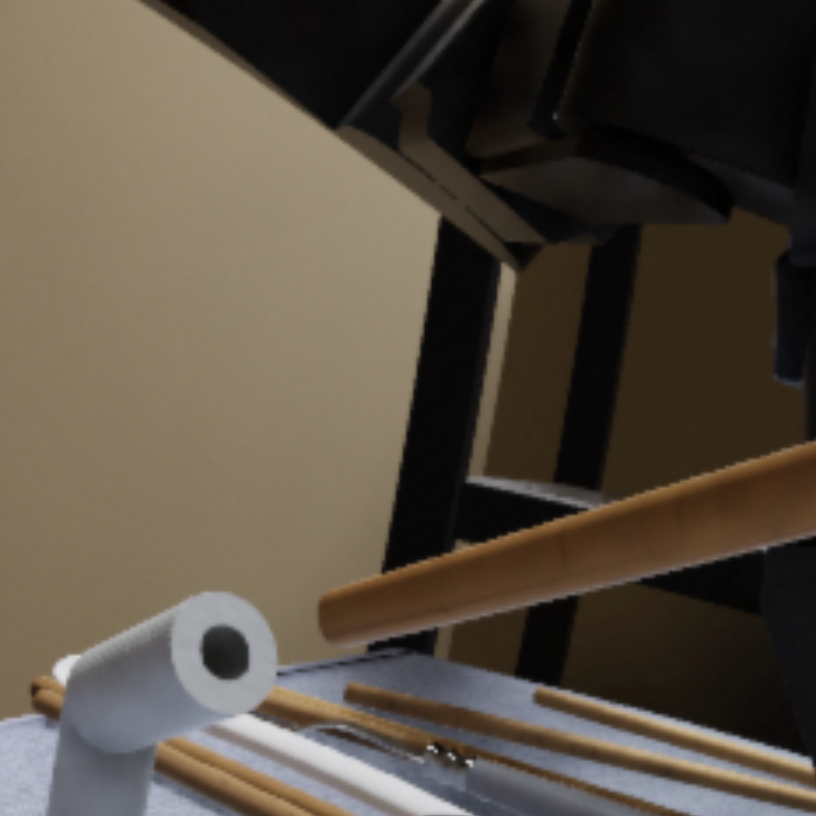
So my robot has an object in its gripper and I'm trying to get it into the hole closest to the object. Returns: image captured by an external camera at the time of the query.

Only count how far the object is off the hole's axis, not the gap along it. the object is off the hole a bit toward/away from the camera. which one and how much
toward, 4.7 mm

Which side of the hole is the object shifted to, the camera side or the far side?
The camera side, 4.7 mm.
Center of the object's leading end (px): (337, 619)
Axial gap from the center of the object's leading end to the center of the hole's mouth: 28.6 mm

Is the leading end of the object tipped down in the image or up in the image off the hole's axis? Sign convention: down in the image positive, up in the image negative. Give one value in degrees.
-4

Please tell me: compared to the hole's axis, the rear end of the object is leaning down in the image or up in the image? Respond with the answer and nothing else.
Down
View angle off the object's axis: 39°

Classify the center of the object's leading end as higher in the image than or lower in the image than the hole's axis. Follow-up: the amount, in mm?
1.4 mm lower

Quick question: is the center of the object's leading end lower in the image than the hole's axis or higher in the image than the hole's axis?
Lower
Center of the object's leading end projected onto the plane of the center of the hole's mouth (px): (201, 674)
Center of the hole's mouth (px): (225, 652)
